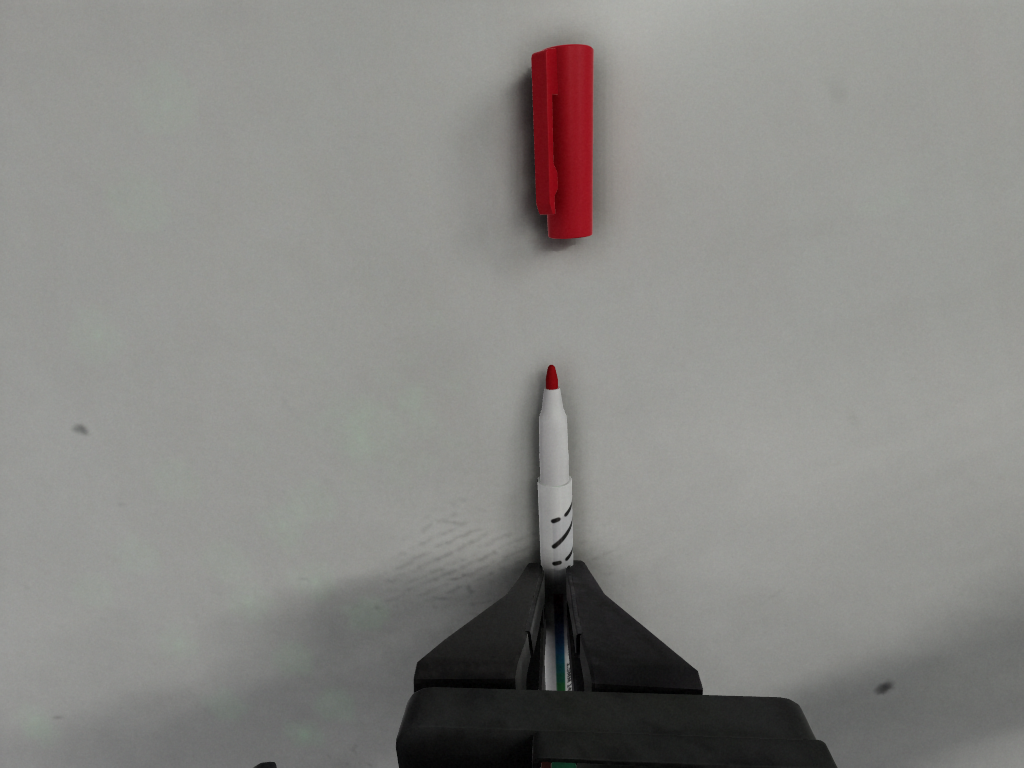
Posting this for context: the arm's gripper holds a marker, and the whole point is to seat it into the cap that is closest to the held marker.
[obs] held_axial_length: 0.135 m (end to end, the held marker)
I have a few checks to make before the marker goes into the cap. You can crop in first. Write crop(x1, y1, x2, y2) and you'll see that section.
crop(430, 190, 780, 540)
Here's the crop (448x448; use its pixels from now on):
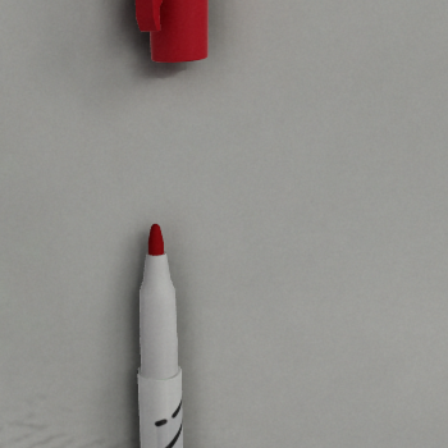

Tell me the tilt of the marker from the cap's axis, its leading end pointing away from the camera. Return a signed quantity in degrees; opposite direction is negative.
+2

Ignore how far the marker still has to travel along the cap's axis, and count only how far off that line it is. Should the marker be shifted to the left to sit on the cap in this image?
No

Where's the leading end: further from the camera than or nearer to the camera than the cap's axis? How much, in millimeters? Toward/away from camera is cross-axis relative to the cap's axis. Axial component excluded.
Hard to tell from this view: somewhere between 0.0 mm and 10.0 mm further. I'd look again from closer, or from another side.

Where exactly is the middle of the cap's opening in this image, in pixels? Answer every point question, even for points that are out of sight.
[179, 59]

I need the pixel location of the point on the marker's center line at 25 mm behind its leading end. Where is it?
[158, 329]

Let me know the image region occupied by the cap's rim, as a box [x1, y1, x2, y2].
[155, 56, 204, 62]

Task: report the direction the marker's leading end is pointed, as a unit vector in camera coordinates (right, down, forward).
[-0.05, -0.95, -0.32]

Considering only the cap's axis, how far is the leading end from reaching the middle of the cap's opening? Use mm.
34.2 mm

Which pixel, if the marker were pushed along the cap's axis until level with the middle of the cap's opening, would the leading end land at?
[148, 59]
